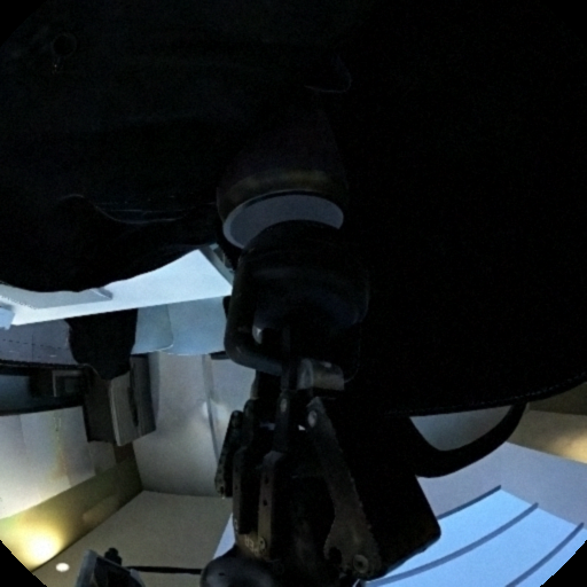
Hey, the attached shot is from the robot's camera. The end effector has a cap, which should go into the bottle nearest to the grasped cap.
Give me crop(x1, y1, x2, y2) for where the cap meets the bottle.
crop(160, 80, 380, 300)
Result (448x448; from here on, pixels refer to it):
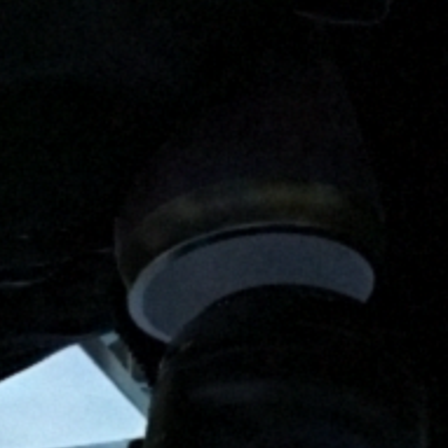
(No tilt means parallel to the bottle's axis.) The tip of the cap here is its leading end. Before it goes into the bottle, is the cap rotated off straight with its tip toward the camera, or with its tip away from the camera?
It's rotated with its tip away from the camera.
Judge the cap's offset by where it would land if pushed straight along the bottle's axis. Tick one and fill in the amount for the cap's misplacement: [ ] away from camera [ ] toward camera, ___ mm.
Away from camera, 7.5 mm
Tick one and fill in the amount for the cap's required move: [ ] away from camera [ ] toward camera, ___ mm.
Toward camera, 7.5 mm
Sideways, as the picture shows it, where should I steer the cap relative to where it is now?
Further left
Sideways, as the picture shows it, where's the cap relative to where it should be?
Too far right
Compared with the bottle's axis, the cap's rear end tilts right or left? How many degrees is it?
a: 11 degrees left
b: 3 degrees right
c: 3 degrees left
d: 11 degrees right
a
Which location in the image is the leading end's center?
(294, 372)
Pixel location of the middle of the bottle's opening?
(258, 300)
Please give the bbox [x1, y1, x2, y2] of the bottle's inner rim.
[141, 232, 374, 347]
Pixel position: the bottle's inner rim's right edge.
(373, 285)
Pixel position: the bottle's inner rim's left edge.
(145, 318)
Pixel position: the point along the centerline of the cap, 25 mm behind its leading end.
(286, 441)
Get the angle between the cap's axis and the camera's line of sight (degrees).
50 degrees
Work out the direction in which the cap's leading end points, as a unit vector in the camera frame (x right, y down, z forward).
[0.10, -0.83, 0.55]
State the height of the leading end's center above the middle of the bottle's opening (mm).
21.9 mm
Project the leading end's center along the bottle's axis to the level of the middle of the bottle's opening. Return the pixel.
(284, 307)
